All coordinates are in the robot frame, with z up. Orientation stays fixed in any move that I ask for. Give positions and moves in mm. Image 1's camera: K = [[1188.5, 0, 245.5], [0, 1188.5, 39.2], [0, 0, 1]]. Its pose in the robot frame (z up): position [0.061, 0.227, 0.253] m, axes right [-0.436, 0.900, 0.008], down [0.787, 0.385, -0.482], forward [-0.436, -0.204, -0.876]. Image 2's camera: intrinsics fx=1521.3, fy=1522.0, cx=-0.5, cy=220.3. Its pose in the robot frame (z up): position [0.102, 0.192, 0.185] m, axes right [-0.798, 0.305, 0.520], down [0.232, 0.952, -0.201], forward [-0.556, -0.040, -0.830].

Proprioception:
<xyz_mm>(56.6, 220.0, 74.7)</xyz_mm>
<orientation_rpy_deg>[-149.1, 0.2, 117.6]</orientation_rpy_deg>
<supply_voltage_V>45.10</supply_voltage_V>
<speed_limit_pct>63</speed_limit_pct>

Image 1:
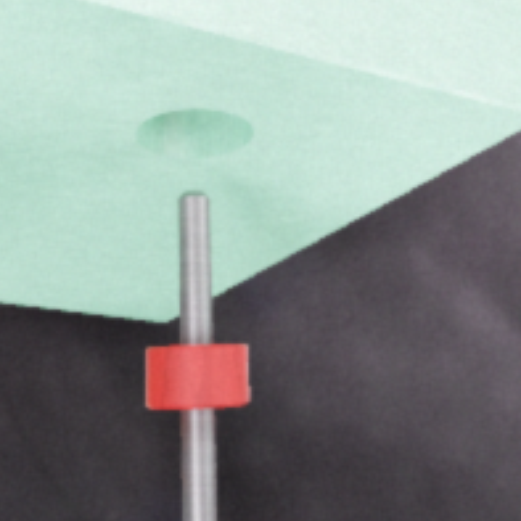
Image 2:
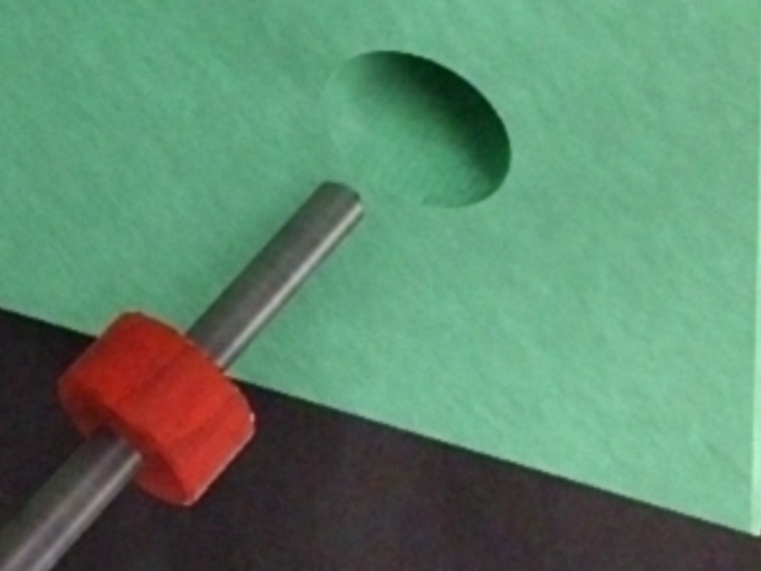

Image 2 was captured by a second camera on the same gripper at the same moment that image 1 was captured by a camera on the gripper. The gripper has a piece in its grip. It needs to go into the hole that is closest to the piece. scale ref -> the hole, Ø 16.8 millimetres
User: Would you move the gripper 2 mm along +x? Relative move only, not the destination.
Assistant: (2.0, 0.0, 0.0)
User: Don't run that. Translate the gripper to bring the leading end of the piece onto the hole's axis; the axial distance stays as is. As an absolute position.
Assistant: (56.5, 220.3, 77.4)
